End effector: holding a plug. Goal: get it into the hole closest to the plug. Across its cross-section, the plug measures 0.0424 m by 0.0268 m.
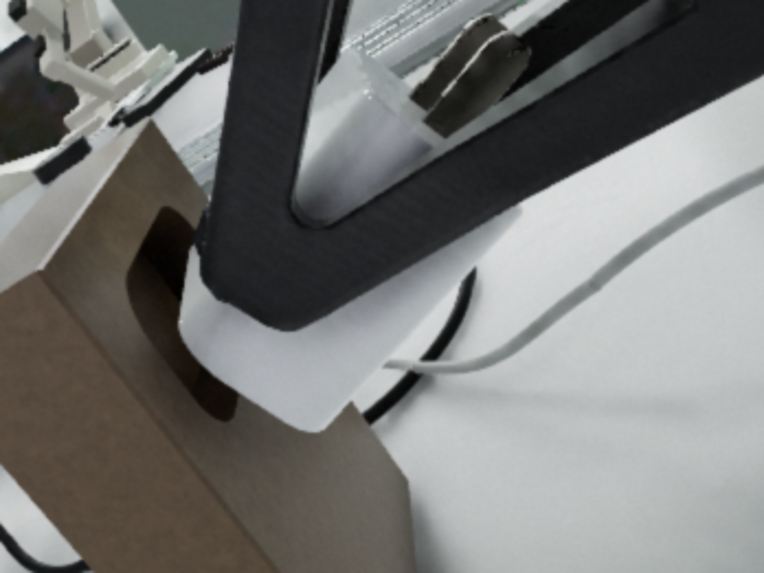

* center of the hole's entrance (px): [195, 305]
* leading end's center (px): [253, 331]
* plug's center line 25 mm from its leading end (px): [355, 211]
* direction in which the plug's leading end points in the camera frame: [-0.59, 0.73, 0.35]
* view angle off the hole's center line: 69°
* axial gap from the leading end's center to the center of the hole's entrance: 6.5 mm
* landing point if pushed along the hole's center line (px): [219, 350]
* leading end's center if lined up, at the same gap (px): [228, 286]
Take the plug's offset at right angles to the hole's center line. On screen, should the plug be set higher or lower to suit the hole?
higher
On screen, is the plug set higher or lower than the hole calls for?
lower
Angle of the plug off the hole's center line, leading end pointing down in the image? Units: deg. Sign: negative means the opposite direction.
19
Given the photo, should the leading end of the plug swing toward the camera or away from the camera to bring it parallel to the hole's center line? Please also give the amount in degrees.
4° toward
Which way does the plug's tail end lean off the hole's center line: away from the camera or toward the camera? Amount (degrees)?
4° toward
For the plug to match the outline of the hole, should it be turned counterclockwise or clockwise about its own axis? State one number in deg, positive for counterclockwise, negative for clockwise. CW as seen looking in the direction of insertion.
-4
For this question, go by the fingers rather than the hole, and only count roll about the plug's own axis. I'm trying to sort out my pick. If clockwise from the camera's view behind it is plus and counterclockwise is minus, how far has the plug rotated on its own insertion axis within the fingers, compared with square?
-11°
